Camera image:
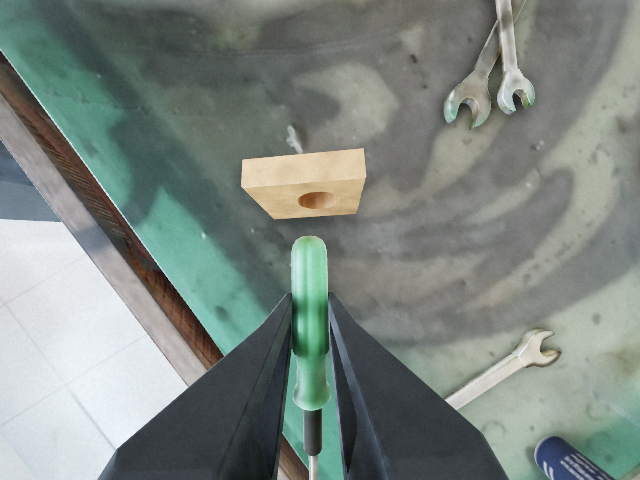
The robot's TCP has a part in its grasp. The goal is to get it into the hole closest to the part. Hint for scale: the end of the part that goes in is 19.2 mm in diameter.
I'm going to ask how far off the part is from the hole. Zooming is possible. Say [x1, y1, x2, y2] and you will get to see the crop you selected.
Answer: [160, 160, 430, 430]
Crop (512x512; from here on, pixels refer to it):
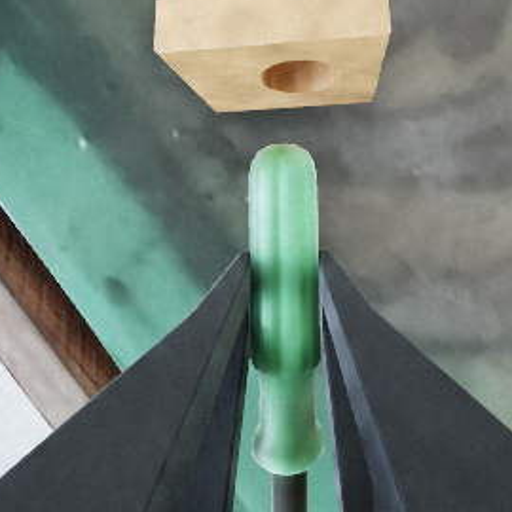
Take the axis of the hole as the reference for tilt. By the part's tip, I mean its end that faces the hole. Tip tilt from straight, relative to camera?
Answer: 6° toward the camera.
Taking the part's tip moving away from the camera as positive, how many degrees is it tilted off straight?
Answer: -6°
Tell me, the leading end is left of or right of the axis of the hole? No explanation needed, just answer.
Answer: Left
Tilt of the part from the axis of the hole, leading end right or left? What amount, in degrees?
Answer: 1° right
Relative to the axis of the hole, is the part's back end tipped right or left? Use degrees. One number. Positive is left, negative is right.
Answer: 1
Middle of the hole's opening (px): (300, 78)
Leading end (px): (282, 144)
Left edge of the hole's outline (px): (260, 79)
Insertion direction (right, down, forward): [-0.04, -0.98, 0.21]
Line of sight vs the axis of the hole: 66°
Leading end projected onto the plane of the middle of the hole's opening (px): (280, 81)
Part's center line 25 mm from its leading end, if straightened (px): (284, 231)
